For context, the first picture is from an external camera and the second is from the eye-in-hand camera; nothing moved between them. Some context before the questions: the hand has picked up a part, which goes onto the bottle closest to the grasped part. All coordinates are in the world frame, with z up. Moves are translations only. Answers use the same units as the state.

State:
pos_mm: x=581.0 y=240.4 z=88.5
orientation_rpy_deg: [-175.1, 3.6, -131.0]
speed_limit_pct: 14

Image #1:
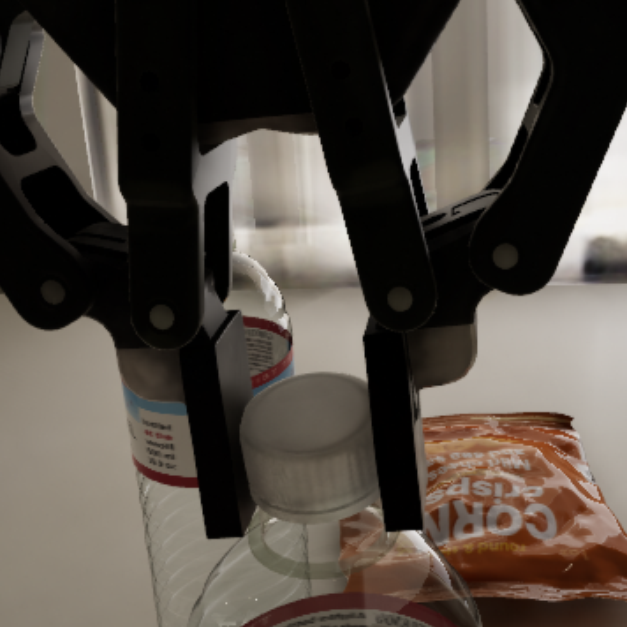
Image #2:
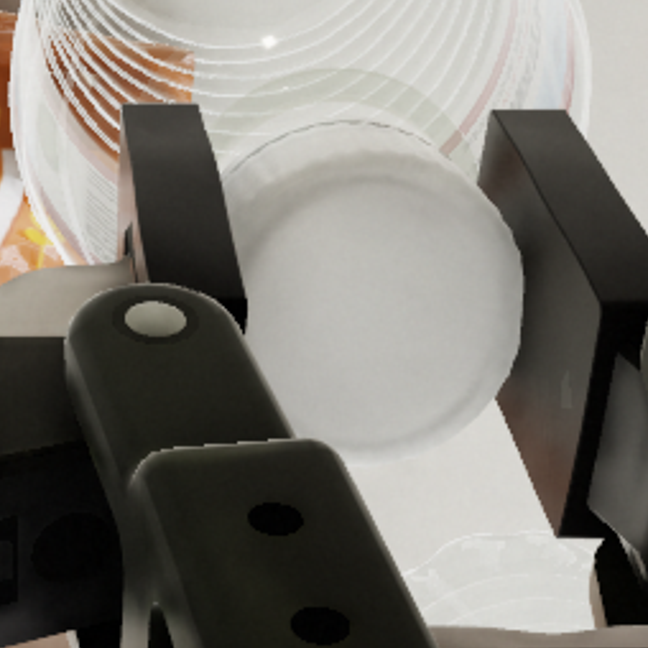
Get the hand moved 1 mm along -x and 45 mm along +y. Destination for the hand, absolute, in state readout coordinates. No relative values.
x=580.0 y=285.4 z=88.5
